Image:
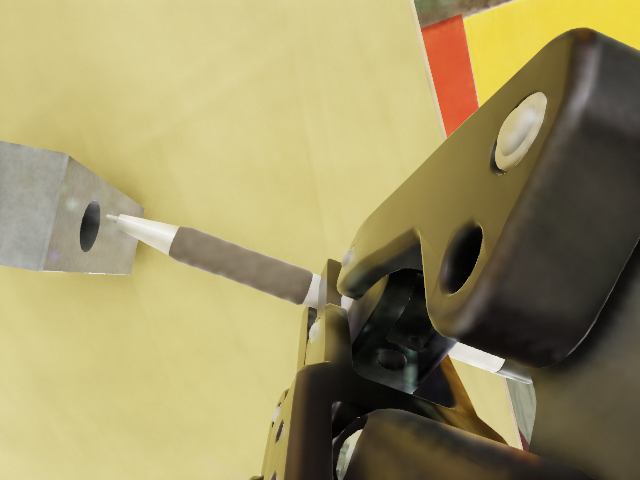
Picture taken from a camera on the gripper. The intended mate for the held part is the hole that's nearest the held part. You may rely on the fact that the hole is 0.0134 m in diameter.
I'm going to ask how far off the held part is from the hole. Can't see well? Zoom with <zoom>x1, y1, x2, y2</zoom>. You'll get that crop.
<zoom>10, 110, 220, 320</zoom>
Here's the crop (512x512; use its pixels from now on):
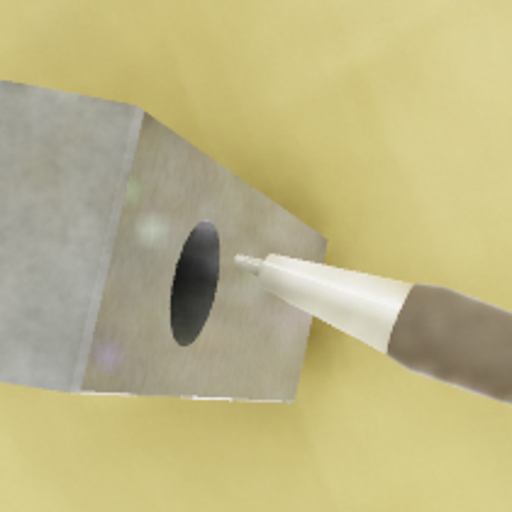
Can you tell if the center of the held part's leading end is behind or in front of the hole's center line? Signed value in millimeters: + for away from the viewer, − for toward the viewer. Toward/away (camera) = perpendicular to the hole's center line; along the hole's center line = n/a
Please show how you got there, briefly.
Leading end at [236, 259], hole at [196, 283]
Gap along the axis ≈ 2.3 mm
Pushed straight in, it lands at [214, 256]
Its miss has a component of 12.7 px away from the viewer
Scale that way ≈ 3.18 px/mm
Offset = 12.7 / 3.18 = 4.0 mm
Final answer: 4.0
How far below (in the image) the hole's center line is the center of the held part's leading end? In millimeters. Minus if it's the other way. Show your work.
Leading end at [236, 259], hole at [196, 283]
Gap along the axis ≈ 2.3 mm
Pushed straight in, it lands at [214, 256]
Its miss has a component of 30.0 px toward the top of the picture
Scale that way ≈ 9.37 px/mm
Offset = 30.0 / 9.37 = 3.2 mm
Final answer: -3.2
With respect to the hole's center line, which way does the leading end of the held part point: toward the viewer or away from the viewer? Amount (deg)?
0°
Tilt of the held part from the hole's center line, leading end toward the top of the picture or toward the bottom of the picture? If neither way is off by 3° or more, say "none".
Up
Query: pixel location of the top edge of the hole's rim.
[208, 219]
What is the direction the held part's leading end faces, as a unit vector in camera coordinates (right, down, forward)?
[-0.93, -0.35, -0.13]
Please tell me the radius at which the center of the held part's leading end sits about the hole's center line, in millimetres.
5.1
